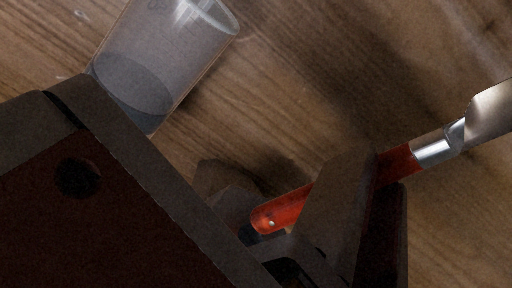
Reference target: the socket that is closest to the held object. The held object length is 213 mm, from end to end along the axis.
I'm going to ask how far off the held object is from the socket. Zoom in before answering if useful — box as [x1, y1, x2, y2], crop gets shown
[190, 170, 290, 270]
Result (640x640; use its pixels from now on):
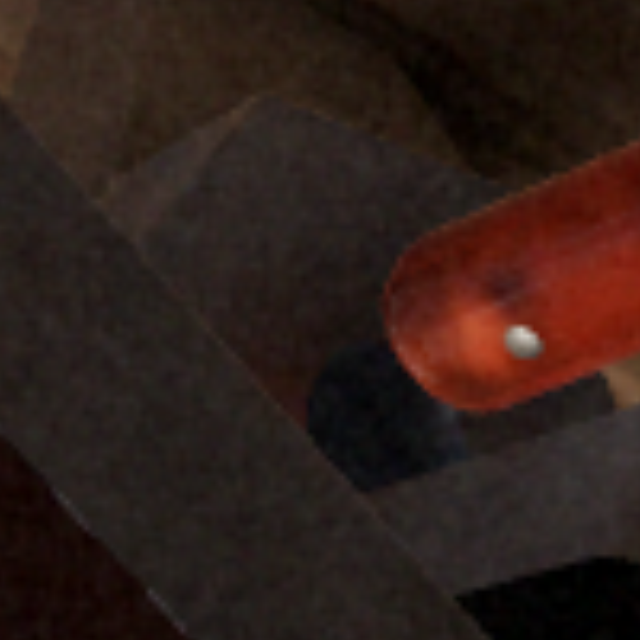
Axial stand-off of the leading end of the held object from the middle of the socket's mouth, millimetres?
5.2 mm
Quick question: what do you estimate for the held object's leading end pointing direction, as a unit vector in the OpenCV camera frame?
[-0.70, 0.43, 0.57]
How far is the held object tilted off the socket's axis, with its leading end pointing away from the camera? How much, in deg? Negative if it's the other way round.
-8
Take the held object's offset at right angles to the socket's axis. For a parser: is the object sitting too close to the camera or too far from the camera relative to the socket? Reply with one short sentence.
It is too far from the camera.
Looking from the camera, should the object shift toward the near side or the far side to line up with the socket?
Near side
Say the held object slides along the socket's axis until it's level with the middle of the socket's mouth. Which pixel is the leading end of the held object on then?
[378, 356]
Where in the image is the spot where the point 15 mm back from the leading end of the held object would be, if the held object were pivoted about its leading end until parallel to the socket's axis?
[538, 290]
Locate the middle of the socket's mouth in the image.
[389, 439]
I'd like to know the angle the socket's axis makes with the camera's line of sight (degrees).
39 degrees
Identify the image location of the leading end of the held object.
[417, 340]
